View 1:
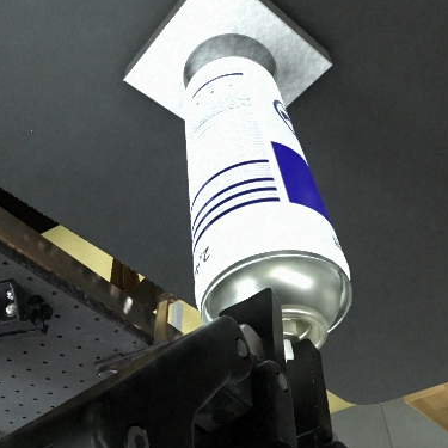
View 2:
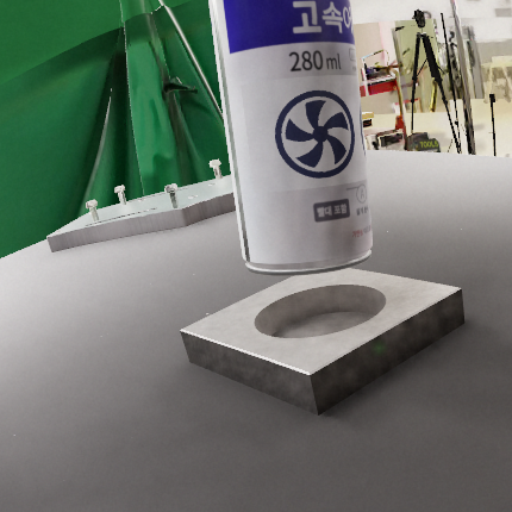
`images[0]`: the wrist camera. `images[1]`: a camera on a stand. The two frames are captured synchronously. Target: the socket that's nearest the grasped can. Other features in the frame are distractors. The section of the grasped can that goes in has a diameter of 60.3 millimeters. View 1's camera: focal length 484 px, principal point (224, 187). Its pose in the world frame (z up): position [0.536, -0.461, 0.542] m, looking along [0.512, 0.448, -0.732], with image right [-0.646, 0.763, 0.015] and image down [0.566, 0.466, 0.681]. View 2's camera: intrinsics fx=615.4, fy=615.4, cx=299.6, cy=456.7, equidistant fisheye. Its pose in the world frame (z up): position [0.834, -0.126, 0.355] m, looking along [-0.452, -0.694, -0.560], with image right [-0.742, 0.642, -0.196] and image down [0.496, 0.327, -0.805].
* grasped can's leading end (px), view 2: (308, 260)
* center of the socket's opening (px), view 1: (230, 78)
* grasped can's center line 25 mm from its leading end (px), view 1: (234, 118)
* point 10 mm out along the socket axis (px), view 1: (230, 86)
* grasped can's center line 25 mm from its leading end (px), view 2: (303, 208)
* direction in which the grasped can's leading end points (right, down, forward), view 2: [0.11, 0.85, 0.51]
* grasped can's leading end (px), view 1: (230, 98)
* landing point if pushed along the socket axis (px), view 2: (318, 309)
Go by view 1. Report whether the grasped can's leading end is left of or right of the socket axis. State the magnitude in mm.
0.4 mm left
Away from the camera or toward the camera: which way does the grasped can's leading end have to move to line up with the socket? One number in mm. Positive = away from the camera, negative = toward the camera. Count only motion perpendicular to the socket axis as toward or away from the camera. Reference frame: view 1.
-0.1
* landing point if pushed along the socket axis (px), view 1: (229, 78)
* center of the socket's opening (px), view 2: (319, 308)
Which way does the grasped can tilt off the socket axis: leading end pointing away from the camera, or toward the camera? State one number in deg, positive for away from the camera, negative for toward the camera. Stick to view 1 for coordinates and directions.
+5
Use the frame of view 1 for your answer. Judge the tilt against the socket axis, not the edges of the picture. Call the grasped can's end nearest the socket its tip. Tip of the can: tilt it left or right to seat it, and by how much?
Right by 5°
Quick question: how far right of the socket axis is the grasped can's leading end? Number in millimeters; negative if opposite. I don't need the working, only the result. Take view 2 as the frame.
-0.4
